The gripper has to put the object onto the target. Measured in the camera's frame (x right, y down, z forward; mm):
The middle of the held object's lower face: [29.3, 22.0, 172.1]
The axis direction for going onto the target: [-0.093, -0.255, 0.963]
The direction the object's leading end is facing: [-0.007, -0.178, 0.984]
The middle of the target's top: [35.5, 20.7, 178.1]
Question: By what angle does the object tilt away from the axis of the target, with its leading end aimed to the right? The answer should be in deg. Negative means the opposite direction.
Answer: 5
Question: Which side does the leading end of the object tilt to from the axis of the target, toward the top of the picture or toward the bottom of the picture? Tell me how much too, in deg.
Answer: 5° down
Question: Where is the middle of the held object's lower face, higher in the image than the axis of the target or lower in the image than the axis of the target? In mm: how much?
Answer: 0 mm
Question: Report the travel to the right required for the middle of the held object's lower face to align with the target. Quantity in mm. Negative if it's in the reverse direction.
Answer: 7
